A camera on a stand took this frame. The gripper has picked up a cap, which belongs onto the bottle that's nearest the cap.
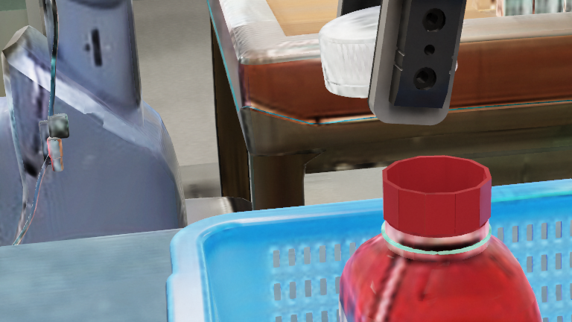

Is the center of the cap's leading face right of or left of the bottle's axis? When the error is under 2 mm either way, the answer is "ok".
left
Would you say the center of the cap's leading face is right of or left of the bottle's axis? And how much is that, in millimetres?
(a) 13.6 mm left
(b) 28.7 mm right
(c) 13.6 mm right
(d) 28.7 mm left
a
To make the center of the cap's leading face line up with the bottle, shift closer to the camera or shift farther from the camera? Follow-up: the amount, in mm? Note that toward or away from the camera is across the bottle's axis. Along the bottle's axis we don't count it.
2.4 mm farther
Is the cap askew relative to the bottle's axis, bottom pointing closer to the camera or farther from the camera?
farther
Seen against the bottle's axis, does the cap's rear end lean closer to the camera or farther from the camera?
closer
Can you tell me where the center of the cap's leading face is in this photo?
(390, 73)
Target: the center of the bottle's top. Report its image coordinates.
(436, 174)
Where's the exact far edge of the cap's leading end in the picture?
(391, 54)
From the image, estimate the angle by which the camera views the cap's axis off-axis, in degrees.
72
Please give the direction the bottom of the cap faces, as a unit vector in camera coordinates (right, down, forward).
[0.18, 0.91, 0.37]
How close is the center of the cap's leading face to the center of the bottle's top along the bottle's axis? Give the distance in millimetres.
33.3 mm
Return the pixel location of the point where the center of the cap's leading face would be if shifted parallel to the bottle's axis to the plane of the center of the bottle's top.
(392, 177)
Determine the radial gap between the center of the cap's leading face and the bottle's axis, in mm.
13.8
